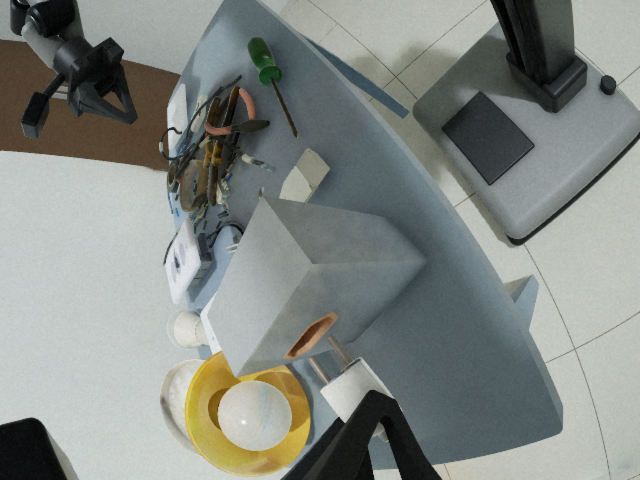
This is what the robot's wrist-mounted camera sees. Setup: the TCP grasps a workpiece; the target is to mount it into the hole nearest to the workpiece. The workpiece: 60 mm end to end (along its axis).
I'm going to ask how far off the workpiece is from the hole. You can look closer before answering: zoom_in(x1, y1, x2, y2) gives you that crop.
zoom_in(200, 270, 410, 480)
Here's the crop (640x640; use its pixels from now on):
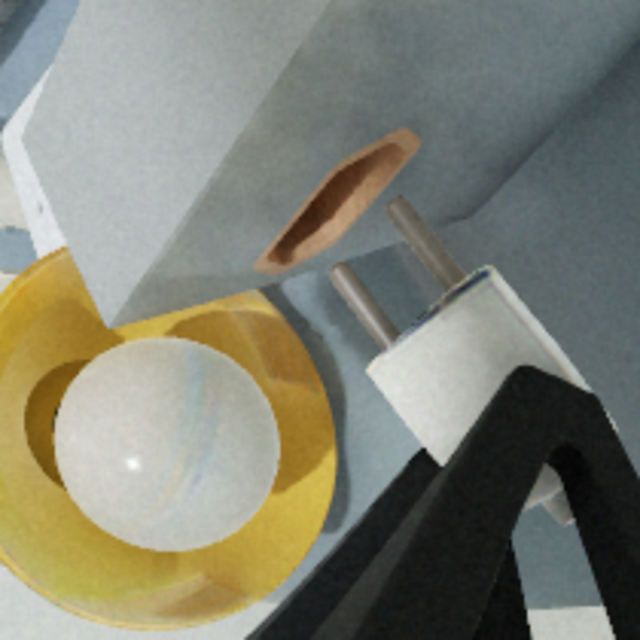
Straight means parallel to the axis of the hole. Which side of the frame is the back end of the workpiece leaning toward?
Right
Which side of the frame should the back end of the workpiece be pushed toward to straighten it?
Left
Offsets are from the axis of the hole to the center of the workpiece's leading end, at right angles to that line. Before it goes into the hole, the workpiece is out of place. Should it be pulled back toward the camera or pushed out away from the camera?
Pushed out
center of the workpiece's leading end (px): [362, 234]
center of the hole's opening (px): [335, 208]
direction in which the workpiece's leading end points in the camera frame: [-0.57, -0.64, 0.51]
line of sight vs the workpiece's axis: 75 degrees
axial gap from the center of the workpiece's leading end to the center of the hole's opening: 8.6 mm
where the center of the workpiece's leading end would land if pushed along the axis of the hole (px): [336, 195]
